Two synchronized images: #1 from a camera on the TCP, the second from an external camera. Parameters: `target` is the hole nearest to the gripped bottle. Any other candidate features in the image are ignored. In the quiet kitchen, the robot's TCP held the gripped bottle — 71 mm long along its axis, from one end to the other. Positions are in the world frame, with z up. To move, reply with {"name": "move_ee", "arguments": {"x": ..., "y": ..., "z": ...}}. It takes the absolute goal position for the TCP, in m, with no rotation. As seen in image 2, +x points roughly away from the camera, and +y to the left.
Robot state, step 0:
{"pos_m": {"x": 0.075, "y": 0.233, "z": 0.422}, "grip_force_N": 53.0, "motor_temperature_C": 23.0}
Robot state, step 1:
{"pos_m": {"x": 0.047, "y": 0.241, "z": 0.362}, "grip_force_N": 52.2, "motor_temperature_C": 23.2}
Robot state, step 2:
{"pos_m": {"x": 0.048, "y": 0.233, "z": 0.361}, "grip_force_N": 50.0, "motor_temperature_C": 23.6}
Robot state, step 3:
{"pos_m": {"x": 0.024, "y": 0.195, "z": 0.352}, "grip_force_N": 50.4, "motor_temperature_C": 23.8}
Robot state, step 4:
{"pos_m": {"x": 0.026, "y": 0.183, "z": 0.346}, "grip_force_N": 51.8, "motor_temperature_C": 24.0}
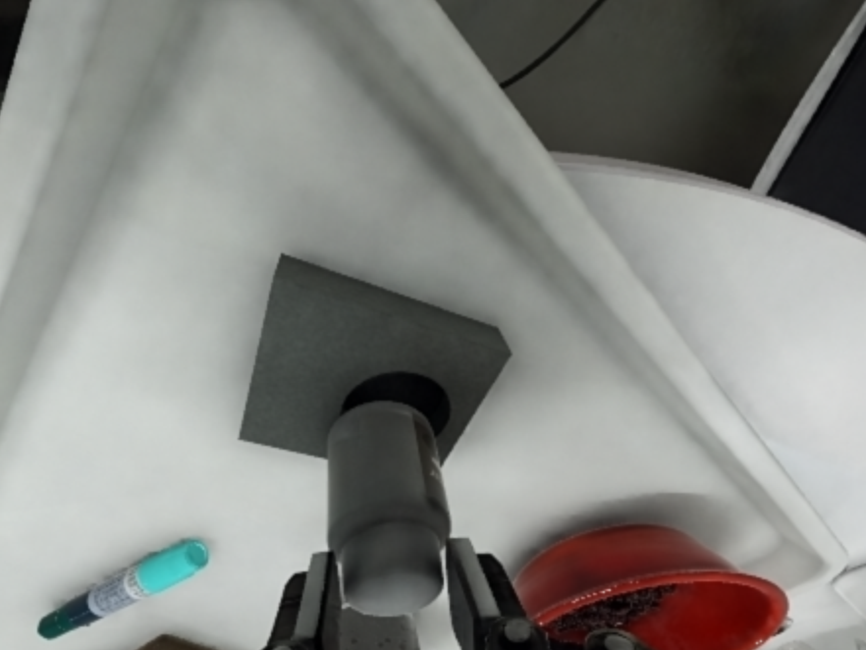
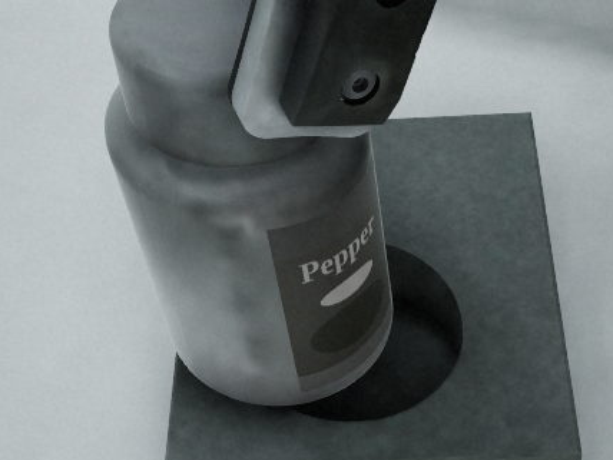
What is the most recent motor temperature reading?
24.0 C
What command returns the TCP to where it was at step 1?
{"name": "move_ee", "arguments": {"x": 0.047, "y": 0.241, "z": 0.362}}
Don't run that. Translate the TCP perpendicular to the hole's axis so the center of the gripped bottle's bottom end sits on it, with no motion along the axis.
{"name": "move_ee", "arguments": {"x": 0.024, "y": 0.170, "z": 0.346}}
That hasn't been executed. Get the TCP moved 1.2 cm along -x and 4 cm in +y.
{"name": "move_ee", "arguments": {"x": 0.014, "y": 0.223, "z": 0.346}}
